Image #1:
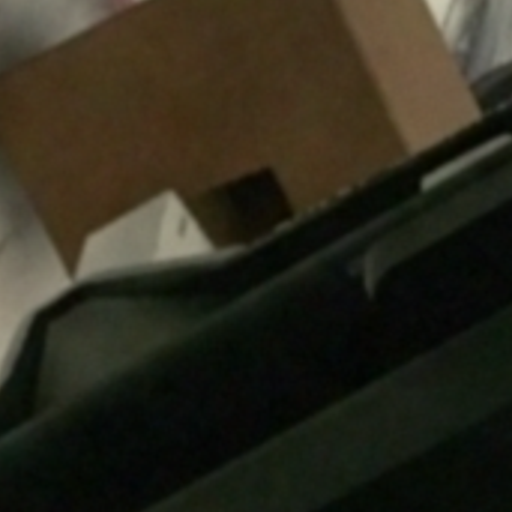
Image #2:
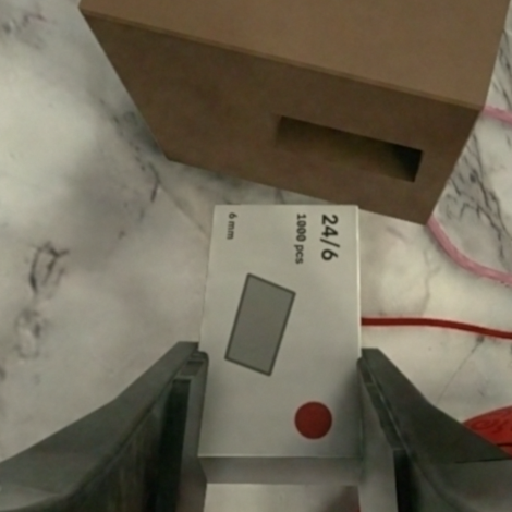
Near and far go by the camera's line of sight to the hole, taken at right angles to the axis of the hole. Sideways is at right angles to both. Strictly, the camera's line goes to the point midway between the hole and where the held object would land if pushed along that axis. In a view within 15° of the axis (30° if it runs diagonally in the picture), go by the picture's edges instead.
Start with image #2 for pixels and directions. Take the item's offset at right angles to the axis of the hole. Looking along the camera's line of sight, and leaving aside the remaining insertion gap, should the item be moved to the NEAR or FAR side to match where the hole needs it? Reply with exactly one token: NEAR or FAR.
NEAR

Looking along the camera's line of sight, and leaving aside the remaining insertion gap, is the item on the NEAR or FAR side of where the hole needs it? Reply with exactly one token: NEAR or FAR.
FAR

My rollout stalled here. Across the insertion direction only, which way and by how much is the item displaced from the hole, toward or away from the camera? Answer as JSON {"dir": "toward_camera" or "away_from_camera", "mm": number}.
{"dir": "away_from_camera", "mm": 2.0}

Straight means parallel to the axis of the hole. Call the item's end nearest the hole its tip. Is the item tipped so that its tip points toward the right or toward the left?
Its tip points toward the left.

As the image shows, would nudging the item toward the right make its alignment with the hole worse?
No

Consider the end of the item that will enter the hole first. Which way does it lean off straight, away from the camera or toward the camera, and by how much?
Away from the camera, 23°

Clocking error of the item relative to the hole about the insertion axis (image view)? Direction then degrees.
CCW 2 deg

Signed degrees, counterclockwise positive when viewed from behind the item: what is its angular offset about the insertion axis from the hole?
+2
